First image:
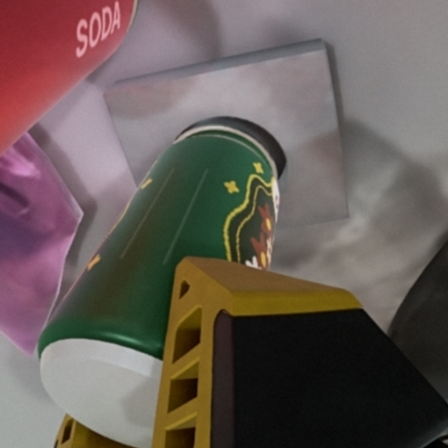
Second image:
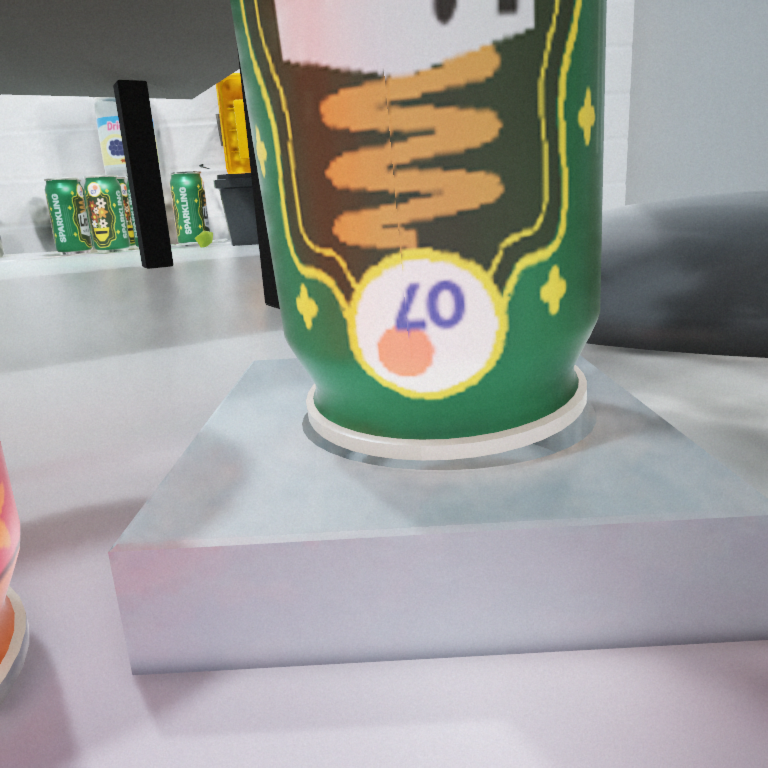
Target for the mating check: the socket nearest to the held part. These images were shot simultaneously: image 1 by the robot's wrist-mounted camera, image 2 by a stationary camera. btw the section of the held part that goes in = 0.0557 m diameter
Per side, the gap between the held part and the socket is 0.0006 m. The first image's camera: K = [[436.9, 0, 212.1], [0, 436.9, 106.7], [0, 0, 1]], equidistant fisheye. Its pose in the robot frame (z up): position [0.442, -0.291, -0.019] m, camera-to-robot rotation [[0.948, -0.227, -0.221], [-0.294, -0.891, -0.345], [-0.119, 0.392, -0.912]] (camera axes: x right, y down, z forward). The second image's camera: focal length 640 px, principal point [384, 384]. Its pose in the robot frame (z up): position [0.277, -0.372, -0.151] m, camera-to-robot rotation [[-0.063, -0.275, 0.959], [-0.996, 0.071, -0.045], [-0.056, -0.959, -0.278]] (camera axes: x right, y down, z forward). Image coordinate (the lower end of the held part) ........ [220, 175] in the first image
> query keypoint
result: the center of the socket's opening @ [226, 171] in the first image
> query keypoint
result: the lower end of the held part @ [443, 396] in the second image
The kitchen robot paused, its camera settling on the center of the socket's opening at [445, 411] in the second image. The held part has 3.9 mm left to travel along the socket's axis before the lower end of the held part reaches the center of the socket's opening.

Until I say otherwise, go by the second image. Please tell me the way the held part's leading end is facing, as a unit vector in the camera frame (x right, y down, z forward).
[0.10, 0.93, 0.36]
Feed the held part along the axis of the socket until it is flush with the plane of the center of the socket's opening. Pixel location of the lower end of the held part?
[444, 415]
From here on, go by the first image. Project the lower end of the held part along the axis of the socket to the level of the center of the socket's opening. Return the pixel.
[221, 171]
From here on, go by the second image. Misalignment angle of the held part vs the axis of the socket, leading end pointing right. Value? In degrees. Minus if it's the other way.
2
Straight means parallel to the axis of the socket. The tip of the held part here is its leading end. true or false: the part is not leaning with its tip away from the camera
false
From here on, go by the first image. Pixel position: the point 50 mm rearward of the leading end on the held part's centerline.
[193, 244]
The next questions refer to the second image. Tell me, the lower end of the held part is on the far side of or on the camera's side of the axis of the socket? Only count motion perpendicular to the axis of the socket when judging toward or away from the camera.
camera's side
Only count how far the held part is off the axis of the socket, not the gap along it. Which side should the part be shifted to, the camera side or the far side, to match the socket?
The far side, 3 mm.
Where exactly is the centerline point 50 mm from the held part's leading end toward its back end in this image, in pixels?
[423, 118]
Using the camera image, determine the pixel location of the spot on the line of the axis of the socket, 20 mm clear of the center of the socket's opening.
[442, 311]
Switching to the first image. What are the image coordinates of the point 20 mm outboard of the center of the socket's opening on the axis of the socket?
[222, 195]
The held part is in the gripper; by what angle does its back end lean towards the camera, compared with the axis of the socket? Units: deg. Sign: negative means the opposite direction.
1
